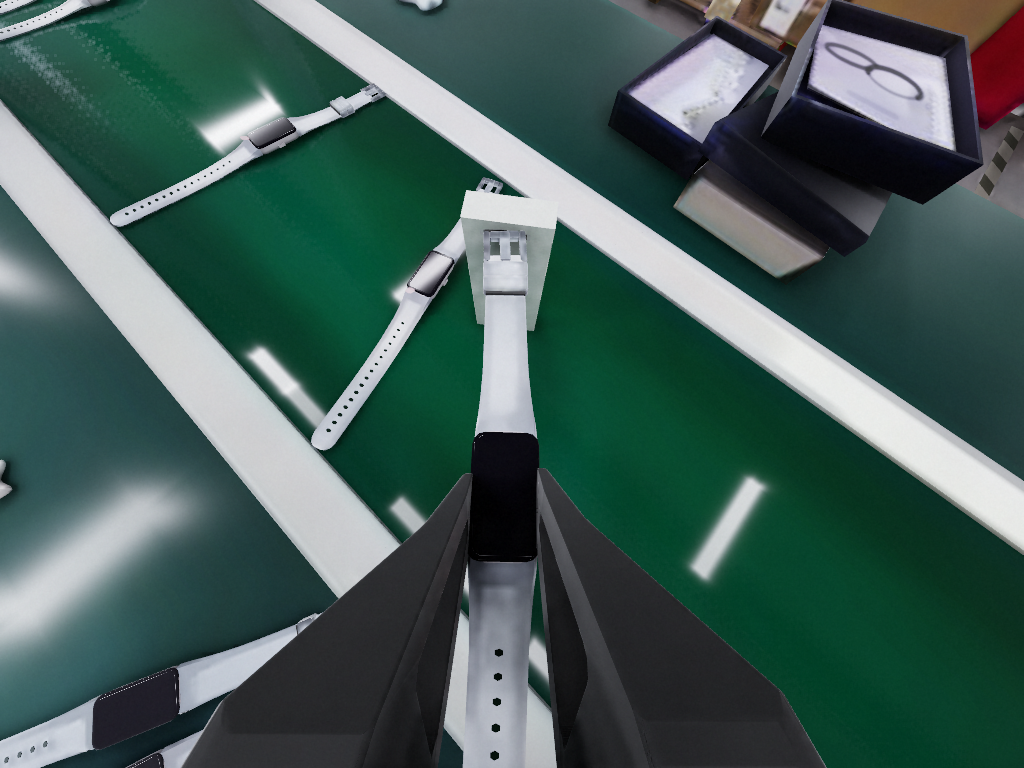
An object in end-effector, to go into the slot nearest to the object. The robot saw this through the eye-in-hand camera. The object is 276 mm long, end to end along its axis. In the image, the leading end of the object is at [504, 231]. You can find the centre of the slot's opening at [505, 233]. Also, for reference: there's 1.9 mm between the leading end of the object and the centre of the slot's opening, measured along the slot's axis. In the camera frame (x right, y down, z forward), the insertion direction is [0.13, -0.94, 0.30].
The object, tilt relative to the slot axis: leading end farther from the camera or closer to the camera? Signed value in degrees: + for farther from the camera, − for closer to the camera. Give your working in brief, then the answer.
If it were straight, the object would be seen about 47° from end-on
It's seen about 45° from end-on
Its rear end leans 47 - 45 = 2° closer to the camera, so its leading end points farther from the camera
Answer: 2

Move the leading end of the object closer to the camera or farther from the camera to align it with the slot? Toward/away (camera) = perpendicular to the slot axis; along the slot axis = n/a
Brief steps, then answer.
Leading end at [504, 231], slot at [505, 233]
Gap along the axis ≈ 1.9 mm
Pushed straight in, it lands at [505, 228]
Its miss has a component of 5.5 px closer to the camera
Scale that way ≈ 1.54 px/mm
Offset = 5.5 / 1.54 = 3.6 mm
Answer: farther

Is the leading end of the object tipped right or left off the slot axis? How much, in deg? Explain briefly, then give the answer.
Leading end at [504, 231]
50 mm back along its center line: [503, 321]
If it were straight, that would be at [489, 321]
The difference has a component of 14.0 px right
At about 2.29 px/mm, that's 14.0 / 2.29 = 6.1 mm
Its rear end leans asin(6.1 / 50) = 7° that way, so its leading end points left
Answer: 7° left

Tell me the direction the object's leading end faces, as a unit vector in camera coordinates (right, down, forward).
[0.00, -0.95, 0.32]

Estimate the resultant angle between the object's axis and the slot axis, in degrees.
7
